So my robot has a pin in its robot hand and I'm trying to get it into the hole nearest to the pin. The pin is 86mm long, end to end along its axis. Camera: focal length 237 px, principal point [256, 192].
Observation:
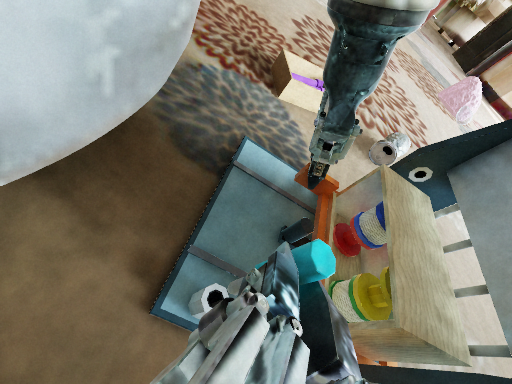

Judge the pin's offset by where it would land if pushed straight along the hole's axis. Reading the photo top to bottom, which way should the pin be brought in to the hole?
Toward the bottom
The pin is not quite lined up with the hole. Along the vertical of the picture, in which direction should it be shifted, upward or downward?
Downward
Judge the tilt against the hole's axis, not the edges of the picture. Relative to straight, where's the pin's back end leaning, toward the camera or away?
It's leaning away from the camera.
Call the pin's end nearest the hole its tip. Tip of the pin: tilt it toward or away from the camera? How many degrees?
Away, 7°
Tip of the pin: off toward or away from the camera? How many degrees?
Toward, 7°
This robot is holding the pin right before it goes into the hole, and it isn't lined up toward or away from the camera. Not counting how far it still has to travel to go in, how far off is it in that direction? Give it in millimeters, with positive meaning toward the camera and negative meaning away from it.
-3 mm
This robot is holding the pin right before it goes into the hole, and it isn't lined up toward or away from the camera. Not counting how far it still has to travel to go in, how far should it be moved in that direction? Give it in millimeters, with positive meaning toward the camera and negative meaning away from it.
+3 mm
